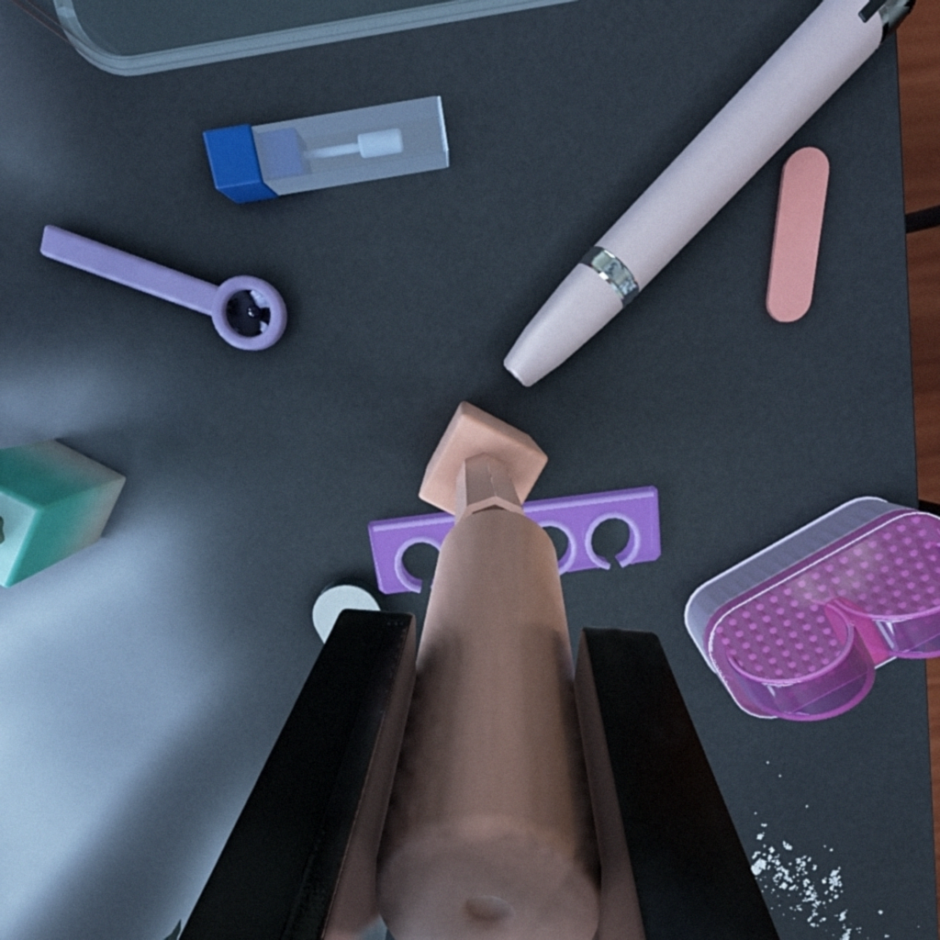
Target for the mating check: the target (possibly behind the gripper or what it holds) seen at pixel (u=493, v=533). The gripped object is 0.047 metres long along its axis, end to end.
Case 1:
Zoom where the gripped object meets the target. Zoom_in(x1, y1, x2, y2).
zoom_in(290, 450, 770, 930)
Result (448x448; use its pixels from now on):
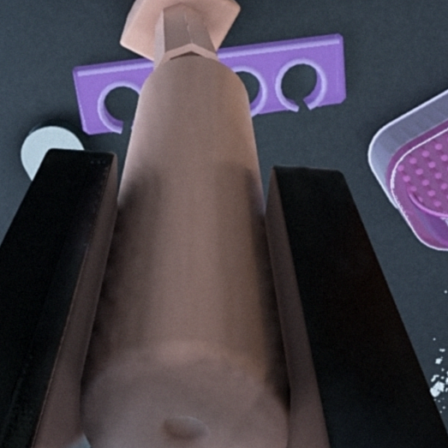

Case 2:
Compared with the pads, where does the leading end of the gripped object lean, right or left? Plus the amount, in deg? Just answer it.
0°

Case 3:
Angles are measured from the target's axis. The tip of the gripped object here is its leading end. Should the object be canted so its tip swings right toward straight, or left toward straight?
Left

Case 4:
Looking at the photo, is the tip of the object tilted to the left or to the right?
To the right.

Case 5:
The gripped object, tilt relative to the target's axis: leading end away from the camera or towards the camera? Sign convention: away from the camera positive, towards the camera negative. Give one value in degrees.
-7

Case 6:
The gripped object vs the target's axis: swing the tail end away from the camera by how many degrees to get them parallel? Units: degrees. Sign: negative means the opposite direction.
-7
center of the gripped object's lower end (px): (193, 105)
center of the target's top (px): (189, 78)
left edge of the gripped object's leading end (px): (139, 112)
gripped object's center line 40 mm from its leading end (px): (186, 340)
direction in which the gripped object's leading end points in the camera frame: [0.06, -0.35, 0.93]
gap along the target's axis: 14 mm
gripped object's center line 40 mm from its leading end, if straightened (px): (225, 288)
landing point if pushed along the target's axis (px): (188, 78)
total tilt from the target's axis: 9°
